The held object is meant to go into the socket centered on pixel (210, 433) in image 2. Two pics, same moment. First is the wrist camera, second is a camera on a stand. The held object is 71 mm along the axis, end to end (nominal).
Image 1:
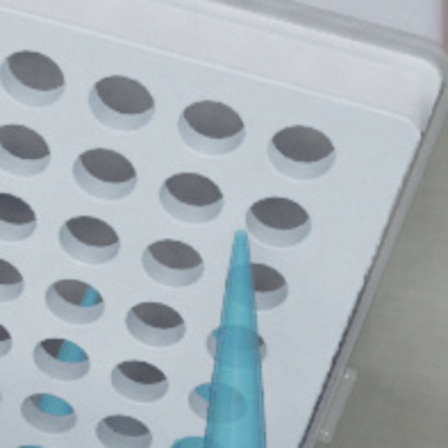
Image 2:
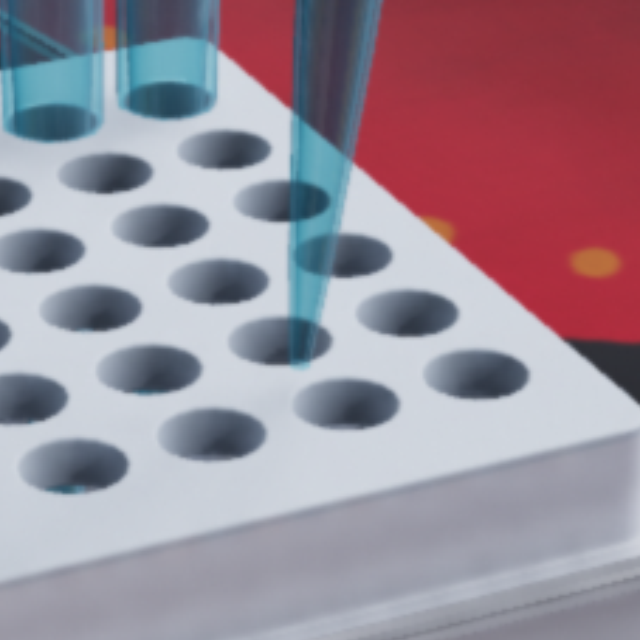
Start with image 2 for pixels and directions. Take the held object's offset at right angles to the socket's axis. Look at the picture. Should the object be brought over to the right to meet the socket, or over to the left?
left

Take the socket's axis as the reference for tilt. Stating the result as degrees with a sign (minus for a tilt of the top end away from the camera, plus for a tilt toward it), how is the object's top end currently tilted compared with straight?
+5°

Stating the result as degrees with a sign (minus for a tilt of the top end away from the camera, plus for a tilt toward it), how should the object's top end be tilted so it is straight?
-5°

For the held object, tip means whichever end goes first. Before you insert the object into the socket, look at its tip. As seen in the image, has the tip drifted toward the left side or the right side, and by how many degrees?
The left side, 4 degrees

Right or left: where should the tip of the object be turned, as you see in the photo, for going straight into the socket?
right

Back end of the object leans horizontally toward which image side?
Right

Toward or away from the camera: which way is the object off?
Away from the camera

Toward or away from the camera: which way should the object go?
Toward the camera
